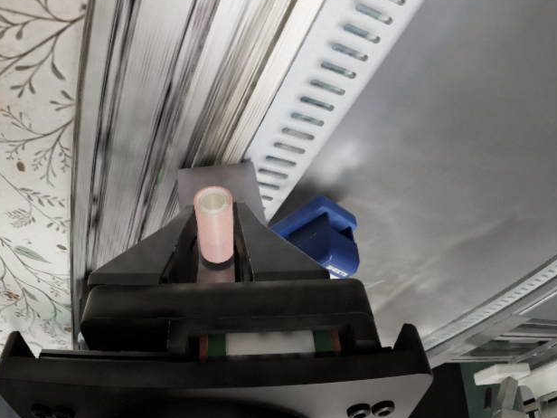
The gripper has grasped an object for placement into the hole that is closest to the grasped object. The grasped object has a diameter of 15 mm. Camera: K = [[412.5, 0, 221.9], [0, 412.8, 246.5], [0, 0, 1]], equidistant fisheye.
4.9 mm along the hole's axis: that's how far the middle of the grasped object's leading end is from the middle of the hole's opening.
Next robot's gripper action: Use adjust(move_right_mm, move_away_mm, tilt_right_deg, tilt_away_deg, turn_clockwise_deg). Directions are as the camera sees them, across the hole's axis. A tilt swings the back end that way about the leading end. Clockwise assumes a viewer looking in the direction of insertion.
adjust(-0.2, -0.2, 1, 0, 0)
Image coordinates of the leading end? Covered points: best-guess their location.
(217, 248)
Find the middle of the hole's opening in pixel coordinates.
(217, 254)
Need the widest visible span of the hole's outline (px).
37 px
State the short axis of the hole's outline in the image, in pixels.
32 px
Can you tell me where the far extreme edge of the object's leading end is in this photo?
(216, 234)
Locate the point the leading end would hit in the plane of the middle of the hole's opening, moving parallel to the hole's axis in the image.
(218, 254)
